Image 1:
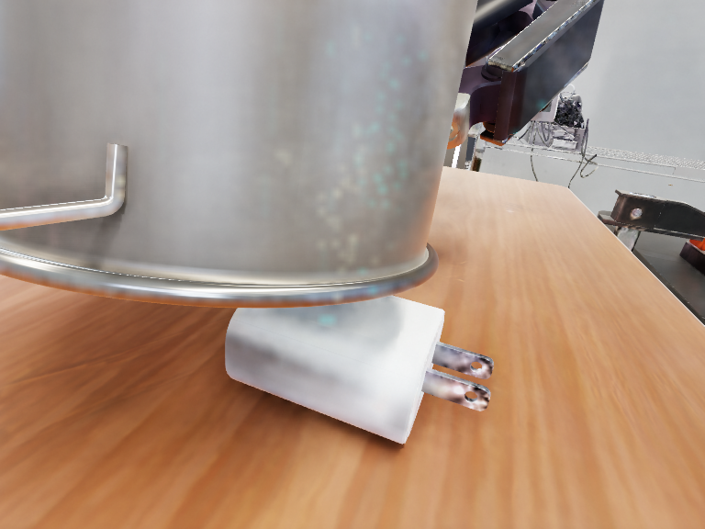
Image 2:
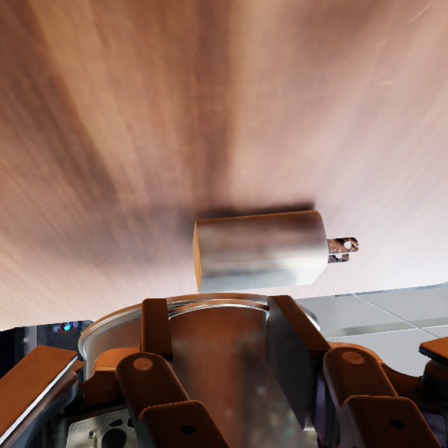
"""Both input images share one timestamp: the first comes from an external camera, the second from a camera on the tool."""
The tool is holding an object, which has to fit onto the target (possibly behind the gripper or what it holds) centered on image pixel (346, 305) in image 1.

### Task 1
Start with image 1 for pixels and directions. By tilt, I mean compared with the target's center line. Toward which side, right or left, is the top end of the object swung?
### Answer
right
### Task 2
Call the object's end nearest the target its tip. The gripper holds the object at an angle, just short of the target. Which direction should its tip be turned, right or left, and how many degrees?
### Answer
Right, 3 degrees
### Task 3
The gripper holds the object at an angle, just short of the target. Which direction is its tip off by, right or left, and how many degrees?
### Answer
Left, 3 degrees
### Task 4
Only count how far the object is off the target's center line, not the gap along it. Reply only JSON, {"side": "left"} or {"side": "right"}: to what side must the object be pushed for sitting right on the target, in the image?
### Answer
{"side": "right"}
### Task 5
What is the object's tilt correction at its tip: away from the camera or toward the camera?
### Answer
The tip needs 8° away from the camera.
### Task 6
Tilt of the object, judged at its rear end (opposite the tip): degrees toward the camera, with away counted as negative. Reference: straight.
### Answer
-8°
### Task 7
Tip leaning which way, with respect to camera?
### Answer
Toward the camera.
